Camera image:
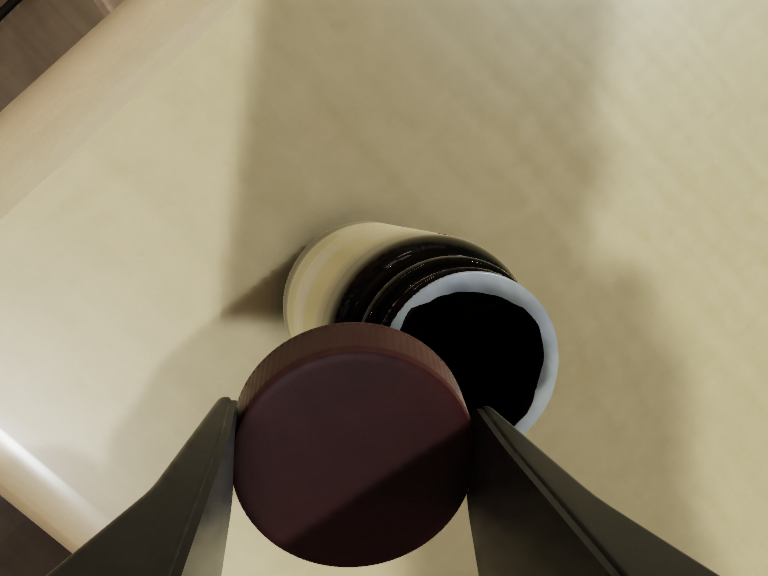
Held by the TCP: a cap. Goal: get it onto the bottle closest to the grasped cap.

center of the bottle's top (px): (472, 366)
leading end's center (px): (351, 431)
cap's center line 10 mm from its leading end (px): (354, 459)
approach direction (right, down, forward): [-0.26, -0.12, 0.96]
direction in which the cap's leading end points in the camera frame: [-0.10, -0.30, 0.95]
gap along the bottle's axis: 6.4 mm
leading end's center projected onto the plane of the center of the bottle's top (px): (343, 420)
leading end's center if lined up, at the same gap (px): (485, 374)

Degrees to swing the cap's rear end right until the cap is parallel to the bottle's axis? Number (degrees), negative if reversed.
9

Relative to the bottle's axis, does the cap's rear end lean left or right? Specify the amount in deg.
left, 9°

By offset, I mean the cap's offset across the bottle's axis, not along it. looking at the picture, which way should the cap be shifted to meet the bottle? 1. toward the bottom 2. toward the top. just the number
2

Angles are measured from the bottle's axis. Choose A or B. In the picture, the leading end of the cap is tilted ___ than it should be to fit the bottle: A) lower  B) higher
B

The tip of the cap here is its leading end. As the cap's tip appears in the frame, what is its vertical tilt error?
Tip tilted up
